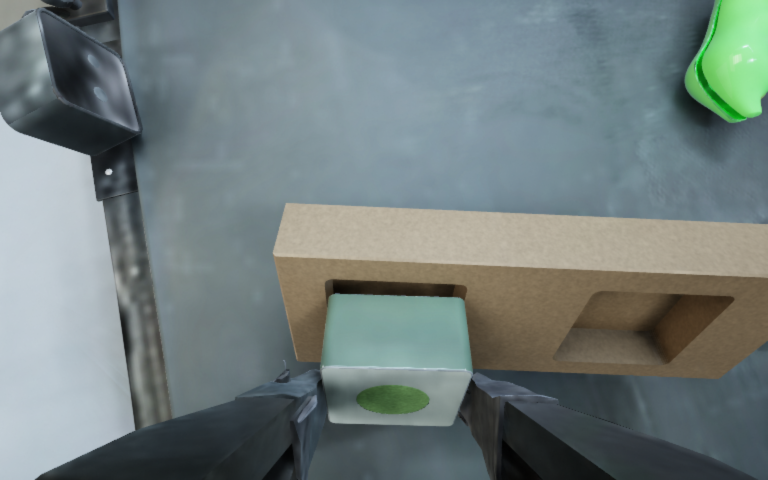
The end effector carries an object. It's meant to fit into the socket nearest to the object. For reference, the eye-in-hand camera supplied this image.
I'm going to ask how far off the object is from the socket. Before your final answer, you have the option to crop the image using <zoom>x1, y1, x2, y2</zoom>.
<zoom>270, 230, 520, 480</zoom>
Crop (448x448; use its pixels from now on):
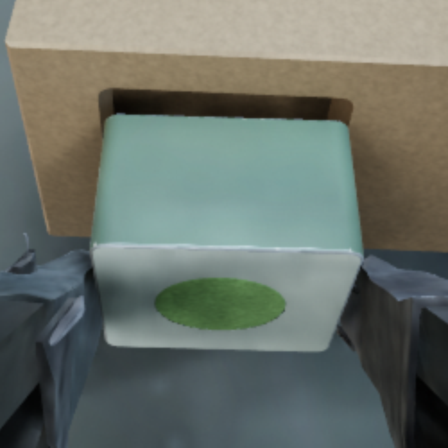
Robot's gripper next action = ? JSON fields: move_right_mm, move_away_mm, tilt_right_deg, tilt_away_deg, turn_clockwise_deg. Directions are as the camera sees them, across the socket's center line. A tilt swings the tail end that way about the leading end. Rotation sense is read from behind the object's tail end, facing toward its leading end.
{"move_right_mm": -0.3, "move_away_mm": -3.6, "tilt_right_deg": -1, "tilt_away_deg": -1, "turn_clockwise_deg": 0}
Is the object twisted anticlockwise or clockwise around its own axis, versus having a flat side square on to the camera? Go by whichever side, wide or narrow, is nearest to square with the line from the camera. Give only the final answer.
clockwise
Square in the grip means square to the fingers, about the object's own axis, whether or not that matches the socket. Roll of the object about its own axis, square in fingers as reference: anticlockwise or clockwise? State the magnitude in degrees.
clockwise, 0.7°
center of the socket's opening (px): (220, 164)
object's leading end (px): (222, 179)
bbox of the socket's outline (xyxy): [96, 87, 356, 226]
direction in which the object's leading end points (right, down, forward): [0.02, -0.74, 0.67]
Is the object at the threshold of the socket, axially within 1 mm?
yes
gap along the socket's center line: 0.6 mm
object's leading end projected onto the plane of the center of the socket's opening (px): (222, 176)
